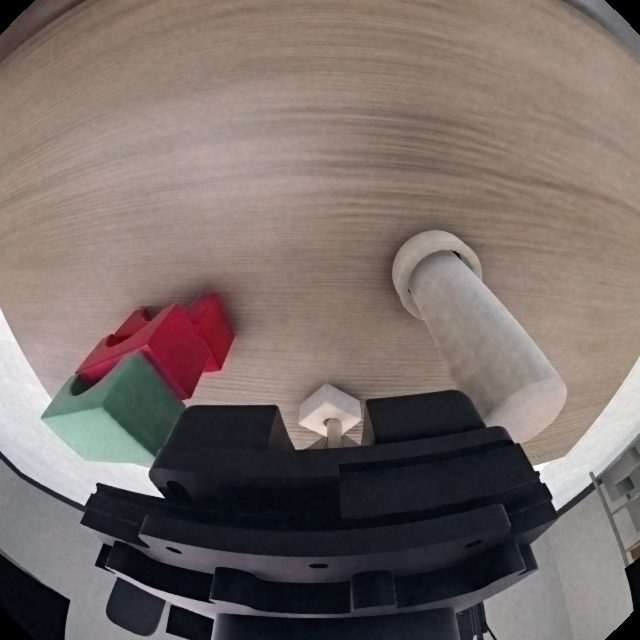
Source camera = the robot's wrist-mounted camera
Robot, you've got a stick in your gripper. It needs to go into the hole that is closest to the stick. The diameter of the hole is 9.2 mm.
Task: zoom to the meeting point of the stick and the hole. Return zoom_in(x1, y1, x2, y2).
zoom_in(290, 380, 390, 480)
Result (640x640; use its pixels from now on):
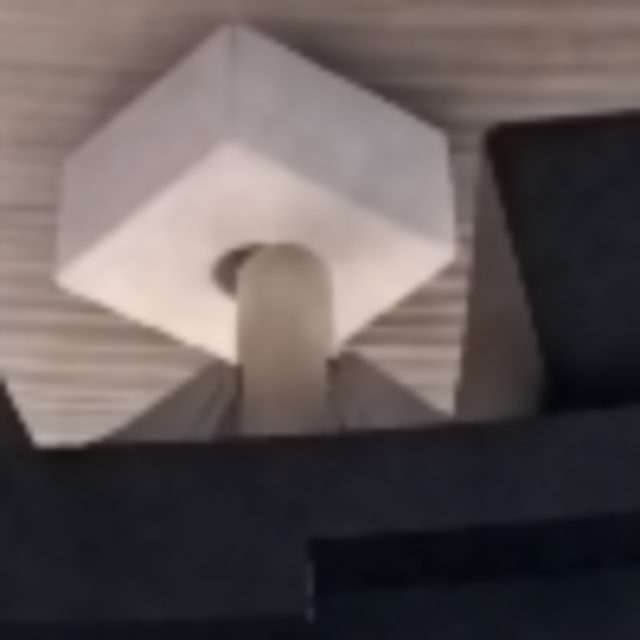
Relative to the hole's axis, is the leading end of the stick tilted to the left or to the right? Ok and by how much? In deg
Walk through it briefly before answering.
Leading end at x=284, y=283
20 mm back along its center line: x=286, y=381
If it were straight, that would be at x=286, y=459
The difference has a component of 0.1 px to the right
At about 11.51 px/mm, that's 0.1 / 11.51 = 0.0 mm
Its back end leans asin(0.0 / 20) = 0° that way
=> 0 degrees
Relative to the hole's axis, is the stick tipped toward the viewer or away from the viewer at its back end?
Toward
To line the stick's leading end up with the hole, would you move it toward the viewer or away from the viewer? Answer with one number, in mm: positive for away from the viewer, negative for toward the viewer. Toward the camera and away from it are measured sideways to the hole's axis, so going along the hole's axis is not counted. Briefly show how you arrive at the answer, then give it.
Leading end at x=284, y=283, hole at x=260, y=276
Gap along the axis ≈ 4.9 mm
Pushed straight in, it lands at x=283, y=242
Its miss has a component of 33.5 px toward the viewer
Scale that way ≈ 6.04 px/mm
Offset = 33.5 / 6.04 = 5.5 mm
=> 5.5
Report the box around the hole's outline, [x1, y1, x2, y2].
[213, 247, 309, 303]
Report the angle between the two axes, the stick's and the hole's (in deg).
28 degrees
